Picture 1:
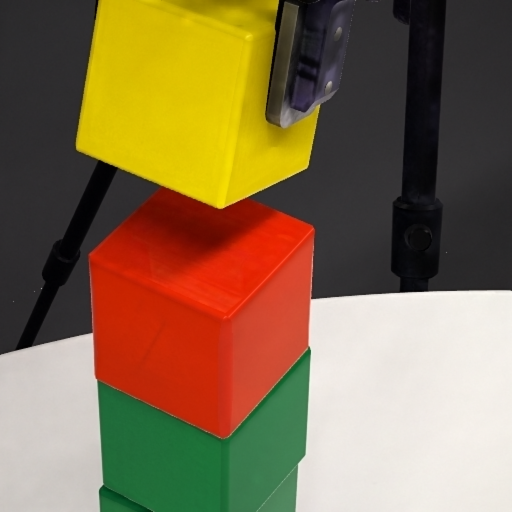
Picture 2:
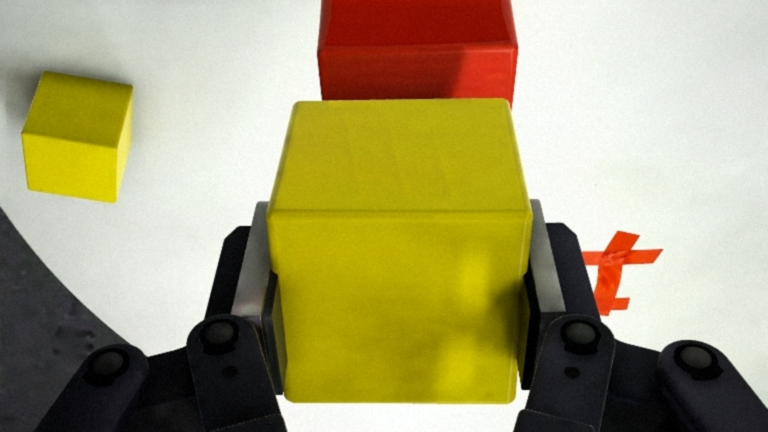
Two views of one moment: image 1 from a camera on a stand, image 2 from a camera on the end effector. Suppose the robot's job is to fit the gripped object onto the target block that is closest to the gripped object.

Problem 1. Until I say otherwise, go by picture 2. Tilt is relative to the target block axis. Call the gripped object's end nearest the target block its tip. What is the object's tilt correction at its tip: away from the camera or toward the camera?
The tip needs 19° toward the camera.

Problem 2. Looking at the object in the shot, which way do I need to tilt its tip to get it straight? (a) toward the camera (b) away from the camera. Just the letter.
a

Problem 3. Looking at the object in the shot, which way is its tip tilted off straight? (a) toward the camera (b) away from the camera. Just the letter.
b

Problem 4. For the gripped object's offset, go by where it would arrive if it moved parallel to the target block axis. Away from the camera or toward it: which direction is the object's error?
Toward the camera.

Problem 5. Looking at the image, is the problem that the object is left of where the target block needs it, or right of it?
It's left of it.

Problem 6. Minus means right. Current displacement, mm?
4.7 mm

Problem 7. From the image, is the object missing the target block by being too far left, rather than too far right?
Yes
